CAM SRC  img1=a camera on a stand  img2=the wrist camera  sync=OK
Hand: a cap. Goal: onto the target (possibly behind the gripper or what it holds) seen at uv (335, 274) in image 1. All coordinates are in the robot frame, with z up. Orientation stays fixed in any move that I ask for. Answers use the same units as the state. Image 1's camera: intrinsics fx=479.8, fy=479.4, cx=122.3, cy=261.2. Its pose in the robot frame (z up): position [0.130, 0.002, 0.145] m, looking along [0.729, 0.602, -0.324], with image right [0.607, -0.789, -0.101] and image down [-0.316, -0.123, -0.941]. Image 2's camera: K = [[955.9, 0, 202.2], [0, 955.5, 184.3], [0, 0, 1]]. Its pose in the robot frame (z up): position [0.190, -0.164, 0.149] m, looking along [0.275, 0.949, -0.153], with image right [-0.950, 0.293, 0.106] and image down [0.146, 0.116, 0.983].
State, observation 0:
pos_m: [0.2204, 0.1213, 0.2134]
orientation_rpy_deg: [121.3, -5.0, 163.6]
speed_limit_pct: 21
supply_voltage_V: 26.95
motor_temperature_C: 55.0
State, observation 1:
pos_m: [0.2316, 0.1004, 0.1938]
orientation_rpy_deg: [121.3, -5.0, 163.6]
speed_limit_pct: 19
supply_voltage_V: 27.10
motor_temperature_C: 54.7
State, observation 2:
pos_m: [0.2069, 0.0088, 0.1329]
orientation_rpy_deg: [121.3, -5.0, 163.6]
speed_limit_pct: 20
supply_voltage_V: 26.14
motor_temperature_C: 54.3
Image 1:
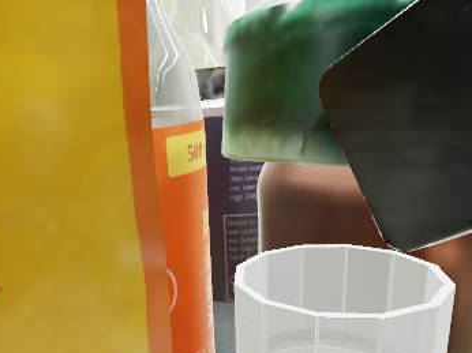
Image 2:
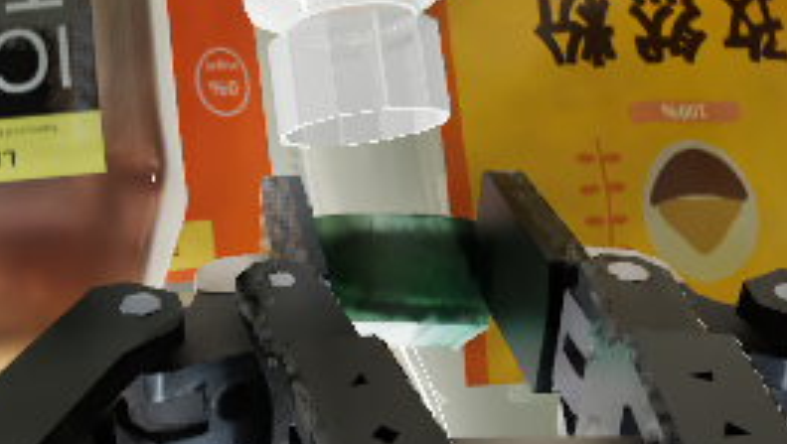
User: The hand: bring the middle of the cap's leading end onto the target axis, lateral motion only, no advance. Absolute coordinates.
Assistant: [0.2073, 0.0104, 0.1329]
